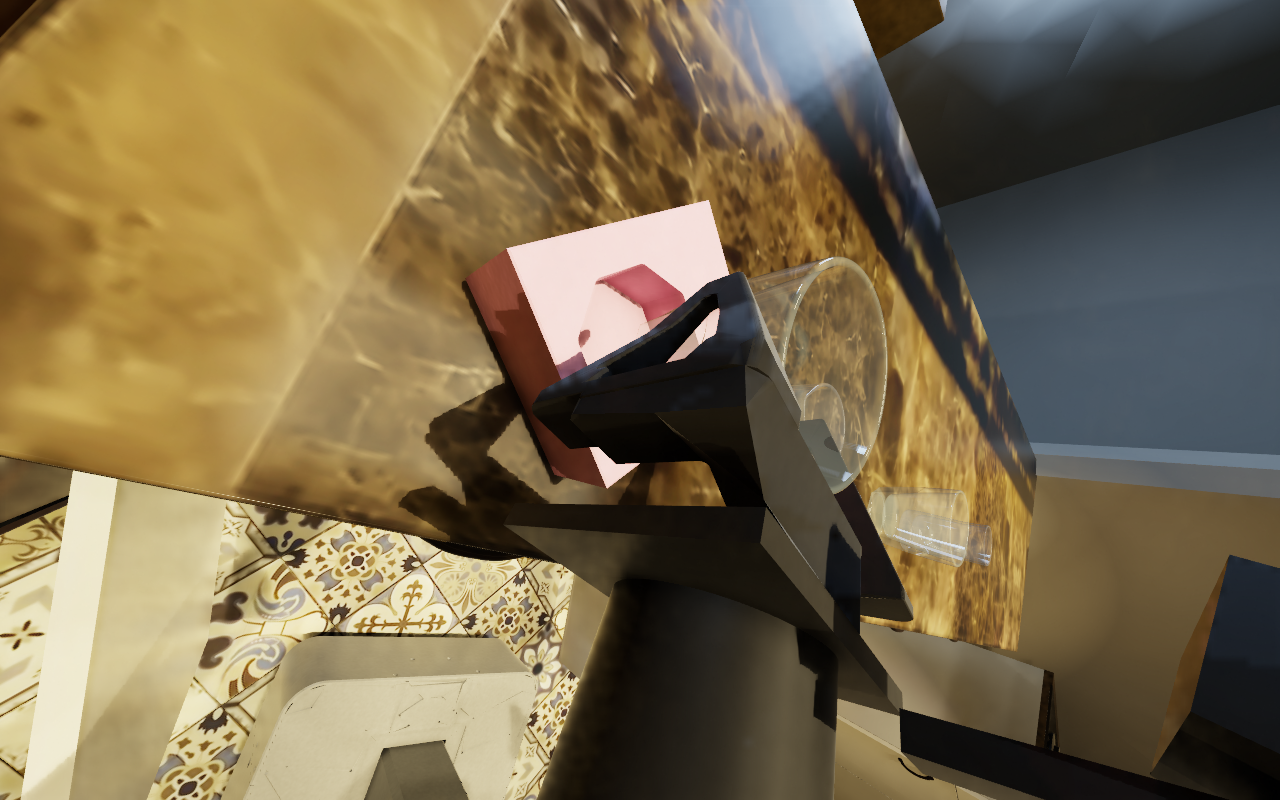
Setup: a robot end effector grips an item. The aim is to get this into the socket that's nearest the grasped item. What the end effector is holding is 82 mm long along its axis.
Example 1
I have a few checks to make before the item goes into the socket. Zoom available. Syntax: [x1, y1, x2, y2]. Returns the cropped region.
[500, 220, 960, 680]
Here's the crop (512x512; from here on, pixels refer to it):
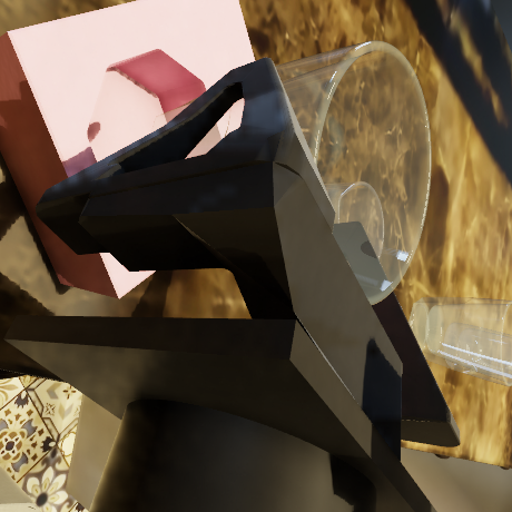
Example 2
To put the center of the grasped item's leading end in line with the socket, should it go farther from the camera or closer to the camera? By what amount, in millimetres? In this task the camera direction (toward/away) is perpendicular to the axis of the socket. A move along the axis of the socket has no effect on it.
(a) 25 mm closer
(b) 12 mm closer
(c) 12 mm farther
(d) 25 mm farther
b
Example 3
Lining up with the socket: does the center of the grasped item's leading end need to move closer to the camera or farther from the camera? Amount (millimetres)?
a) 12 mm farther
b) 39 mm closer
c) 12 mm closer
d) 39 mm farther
c
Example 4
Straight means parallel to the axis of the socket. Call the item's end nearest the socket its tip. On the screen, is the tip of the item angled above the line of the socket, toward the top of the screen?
Yes
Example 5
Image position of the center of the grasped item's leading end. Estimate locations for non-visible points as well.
(192, 171)
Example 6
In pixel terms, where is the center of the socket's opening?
(162, 138)
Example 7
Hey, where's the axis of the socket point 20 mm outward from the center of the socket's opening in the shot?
(196, 132)
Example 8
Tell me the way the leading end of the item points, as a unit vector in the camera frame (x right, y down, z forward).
[-0.65, -0.07, 0.76]
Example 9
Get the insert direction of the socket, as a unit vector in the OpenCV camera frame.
[-0.65, 0.01, 0.76]
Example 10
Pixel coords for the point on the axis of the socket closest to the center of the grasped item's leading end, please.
(167, 137)
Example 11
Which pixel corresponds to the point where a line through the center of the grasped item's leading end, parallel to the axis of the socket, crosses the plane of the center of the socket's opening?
(187, 171)
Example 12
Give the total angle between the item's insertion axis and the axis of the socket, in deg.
4.3 degrees
